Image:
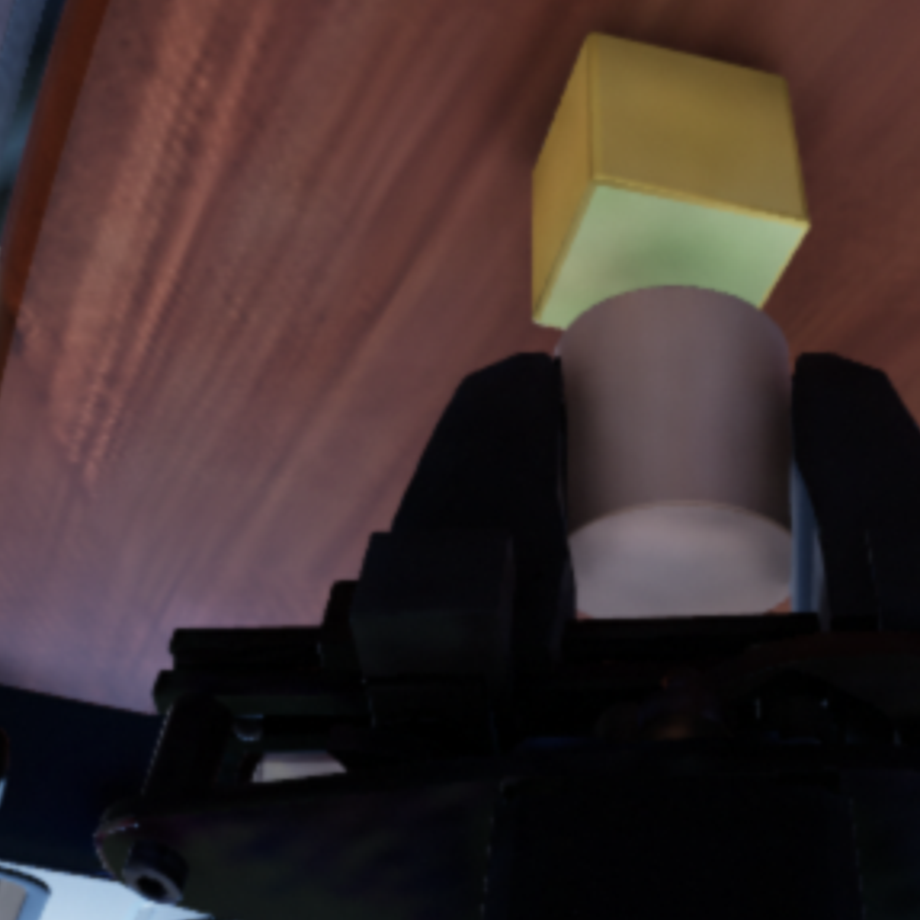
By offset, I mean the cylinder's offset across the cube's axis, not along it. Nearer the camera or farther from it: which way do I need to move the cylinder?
Farther from it.
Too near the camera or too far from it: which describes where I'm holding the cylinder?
Too near the camera.
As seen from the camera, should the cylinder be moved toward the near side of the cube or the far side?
far
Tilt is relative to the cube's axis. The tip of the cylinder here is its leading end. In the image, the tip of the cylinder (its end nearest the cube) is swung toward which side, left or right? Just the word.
right
